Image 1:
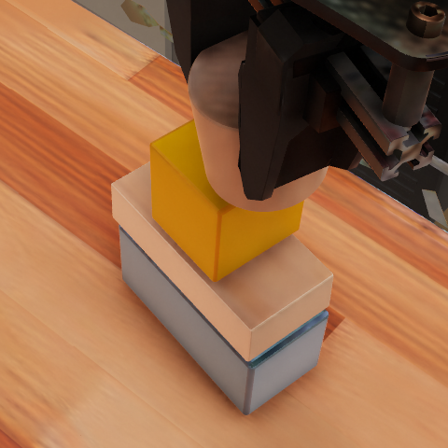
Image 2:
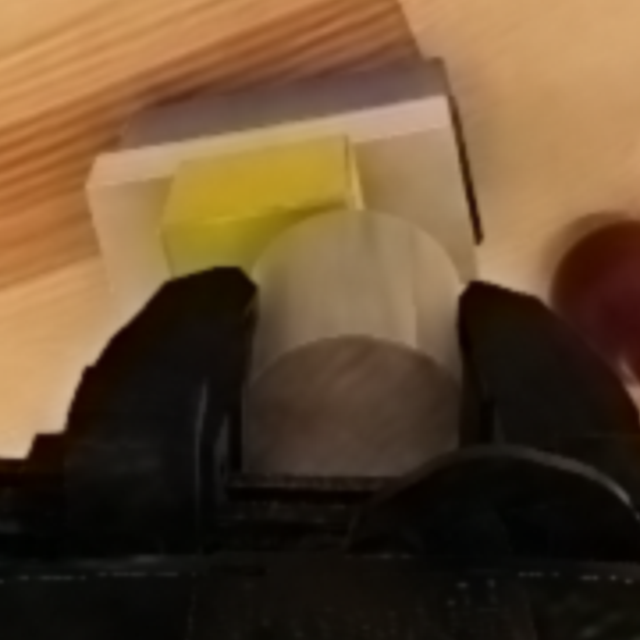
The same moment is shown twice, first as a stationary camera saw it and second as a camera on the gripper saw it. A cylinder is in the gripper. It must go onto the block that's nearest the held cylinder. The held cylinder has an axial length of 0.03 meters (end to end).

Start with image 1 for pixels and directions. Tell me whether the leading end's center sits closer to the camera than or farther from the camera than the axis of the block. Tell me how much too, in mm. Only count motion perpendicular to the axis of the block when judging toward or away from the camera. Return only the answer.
Closer, 7.6 mm
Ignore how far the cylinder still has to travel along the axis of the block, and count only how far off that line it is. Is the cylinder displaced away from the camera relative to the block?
No
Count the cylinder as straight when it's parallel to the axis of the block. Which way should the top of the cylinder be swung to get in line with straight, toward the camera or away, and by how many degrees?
Away from the camera, 5°
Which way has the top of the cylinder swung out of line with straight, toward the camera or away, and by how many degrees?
Toward the camera, 5°
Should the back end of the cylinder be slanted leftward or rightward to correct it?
It should be slanted rightward.
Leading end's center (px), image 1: [266, 161]
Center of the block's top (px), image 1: [230, 149]
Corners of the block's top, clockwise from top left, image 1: [147, 141], [240, 90], [314, 157], [219, 215]
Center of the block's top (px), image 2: [275, 303]
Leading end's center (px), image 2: [354, 297]
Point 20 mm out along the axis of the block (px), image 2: [269, 366]
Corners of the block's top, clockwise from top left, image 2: [155, 226], [353, 192], [392, 376], [202, 407]
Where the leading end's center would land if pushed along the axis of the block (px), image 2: [354, 282]
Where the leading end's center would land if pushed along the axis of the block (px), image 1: [265, 176]
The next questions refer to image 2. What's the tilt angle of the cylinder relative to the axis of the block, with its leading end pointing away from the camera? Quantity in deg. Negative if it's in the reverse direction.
-10
